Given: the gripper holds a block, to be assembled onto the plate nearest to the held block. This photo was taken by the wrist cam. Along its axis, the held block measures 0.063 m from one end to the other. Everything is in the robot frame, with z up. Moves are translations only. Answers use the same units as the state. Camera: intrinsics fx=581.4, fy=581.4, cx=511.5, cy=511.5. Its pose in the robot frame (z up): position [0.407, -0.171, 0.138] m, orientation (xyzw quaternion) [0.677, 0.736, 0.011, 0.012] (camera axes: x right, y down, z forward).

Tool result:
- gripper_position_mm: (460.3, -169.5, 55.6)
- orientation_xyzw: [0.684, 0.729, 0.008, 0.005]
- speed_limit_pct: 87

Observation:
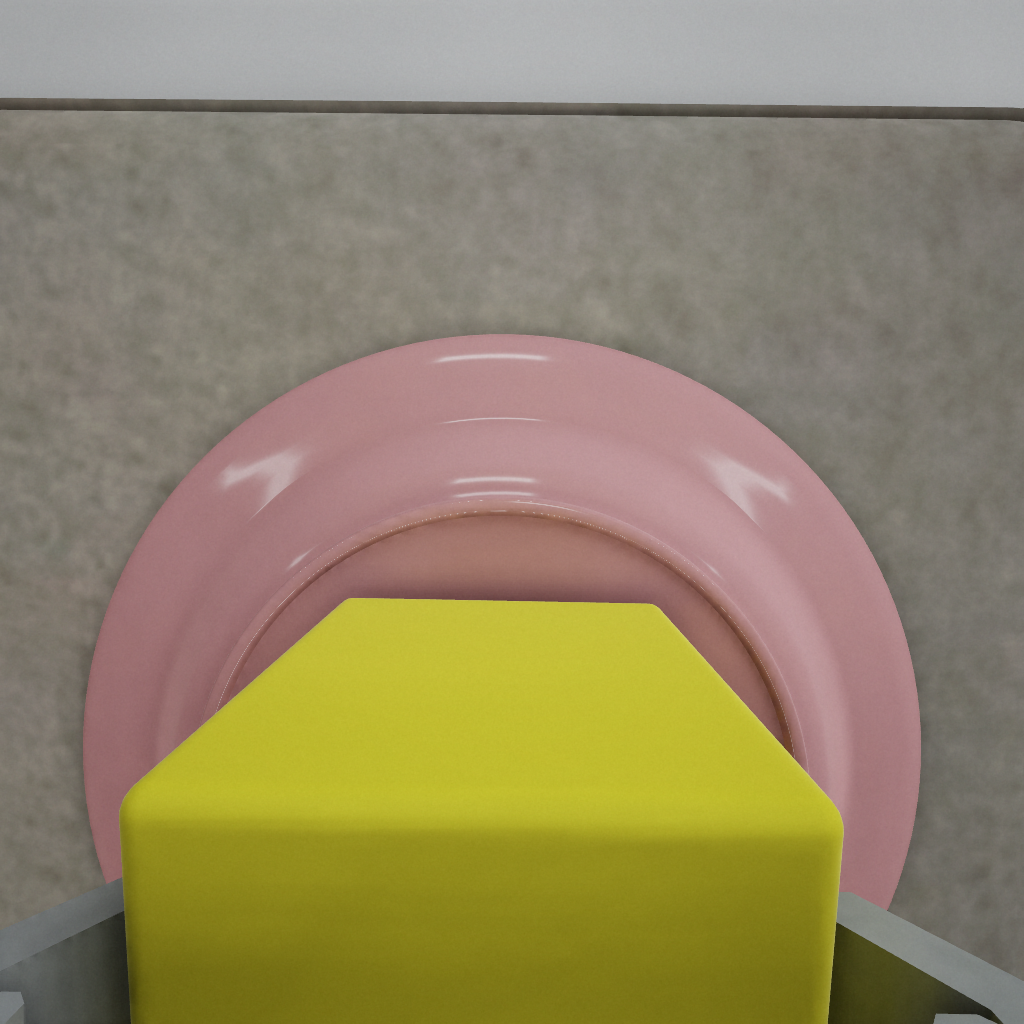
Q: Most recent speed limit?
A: 87%
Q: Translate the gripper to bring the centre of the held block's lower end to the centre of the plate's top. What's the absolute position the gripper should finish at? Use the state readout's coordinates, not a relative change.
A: (473.3, -168.1, 50.7)
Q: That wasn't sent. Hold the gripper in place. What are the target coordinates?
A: (460.3, -169.5, 55.6)
